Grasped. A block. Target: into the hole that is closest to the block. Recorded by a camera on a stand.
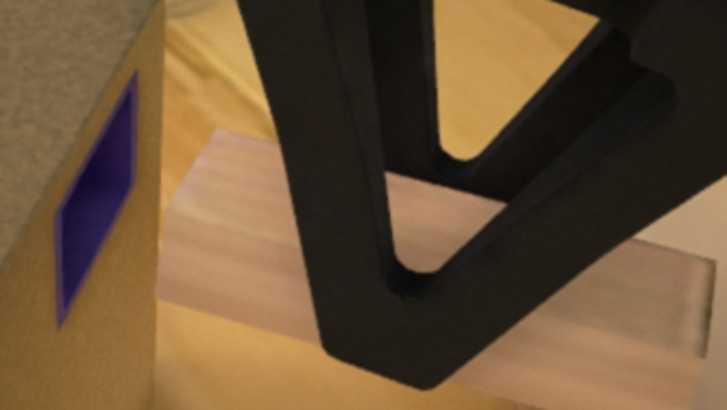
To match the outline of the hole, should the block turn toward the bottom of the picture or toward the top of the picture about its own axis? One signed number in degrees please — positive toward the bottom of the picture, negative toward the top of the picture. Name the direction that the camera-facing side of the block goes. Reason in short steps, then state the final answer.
Across its leading end, its midline runs from (178, 252) to (189, 166)
Matched to the hole, that would run from (181, 248) to (187, 171)
So it's rolled about 9° toward the top of the picture
So: 9
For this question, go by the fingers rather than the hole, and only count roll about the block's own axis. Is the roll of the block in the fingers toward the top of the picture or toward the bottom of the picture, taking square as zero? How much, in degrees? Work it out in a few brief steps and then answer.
Across its leading end, its midline runs from (178, 252) to (189, 166)
Square in the fingers, that would run from (178, 252) to (189, 166)
So it's rolled about 0°
So: 0 deg
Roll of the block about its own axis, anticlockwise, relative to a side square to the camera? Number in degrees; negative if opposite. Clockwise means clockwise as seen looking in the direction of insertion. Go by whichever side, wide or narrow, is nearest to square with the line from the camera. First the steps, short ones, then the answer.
Across its leading end, its midline runs from (178, 252) to (189, 166)
Square to the camera, that would run from (170, 261) to (198, 159)
So it's rolled about 35° anticlockwise
So: 35
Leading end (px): (184, 210)
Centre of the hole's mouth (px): (98, 197)
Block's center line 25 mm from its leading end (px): (373, 262)
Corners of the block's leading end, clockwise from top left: (215, 125), (203, 210), (151, 298), (162, 210)
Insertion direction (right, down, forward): [-0.96, -0.23, 0.14]
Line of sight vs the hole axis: 75 deg
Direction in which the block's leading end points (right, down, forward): [-0.96, -0.26, 0.13]
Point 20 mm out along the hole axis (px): (246, 233)
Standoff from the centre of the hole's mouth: 11.8 mm
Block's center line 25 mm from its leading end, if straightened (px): (374, 256)
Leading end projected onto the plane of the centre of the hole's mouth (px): (96, 189)
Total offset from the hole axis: 2.1 mm
